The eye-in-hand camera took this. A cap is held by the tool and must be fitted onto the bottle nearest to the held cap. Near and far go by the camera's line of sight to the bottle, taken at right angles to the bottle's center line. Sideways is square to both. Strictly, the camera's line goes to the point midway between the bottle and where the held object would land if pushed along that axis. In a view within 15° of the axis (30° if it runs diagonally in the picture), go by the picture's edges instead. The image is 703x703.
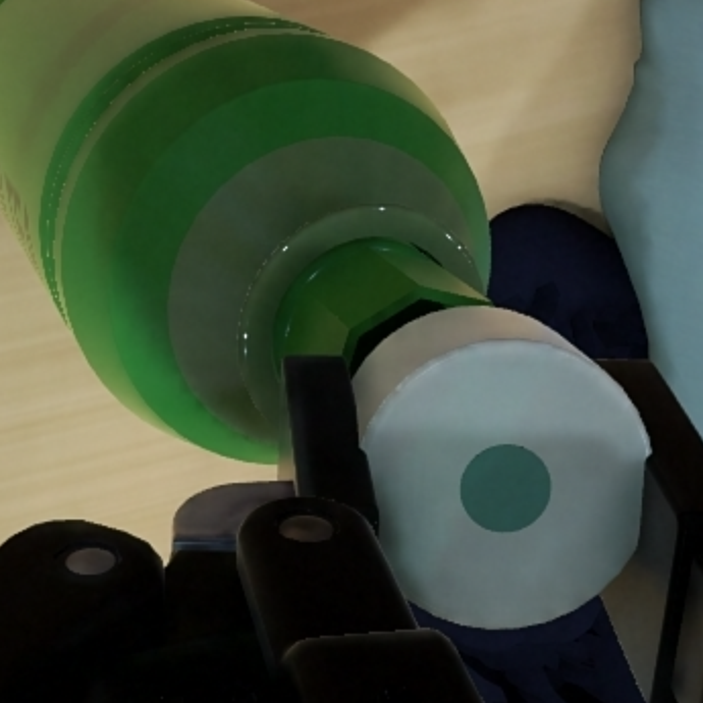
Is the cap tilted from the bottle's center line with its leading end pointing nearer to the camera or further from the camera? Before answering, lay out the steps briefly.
Leading end at (469, 436)
20 mm back along its center line: (504, 486)
If it were straight, that would be at (554, 513)
The difference has a component of 48.5 px nearer to the camera
At about 8.18 px/mm, that's 48.5 / 8.18 = 5.9 mm
Its rear end leans asin(5.9 / 20) = 17° that way, so its leading end points further from the camera
=> further
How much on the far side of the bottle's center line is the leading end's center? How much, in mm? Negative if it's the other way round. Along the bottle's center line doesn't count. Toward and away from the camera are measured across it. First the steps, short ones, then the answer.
Leading end at (469, 436), bottle at (424, 385)
Gap along the axis ≈ 9.8 mm
Pushed straight on, it lands at (434, 404)
Its miss has a component of 20.1 px further from the camera
Scale that way ≈ 7.29 px/mm
Offset = 20.1 / 7.29 = 2.8 mm
=> 2.8
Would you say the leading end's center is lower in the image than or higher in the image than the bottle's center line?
lower
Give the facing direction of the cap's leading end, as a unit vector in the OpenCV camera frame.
[-0.01, -0.19, 0.98]
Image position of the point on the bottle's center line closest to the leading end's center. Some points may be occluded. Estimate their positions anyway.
(459, 416)
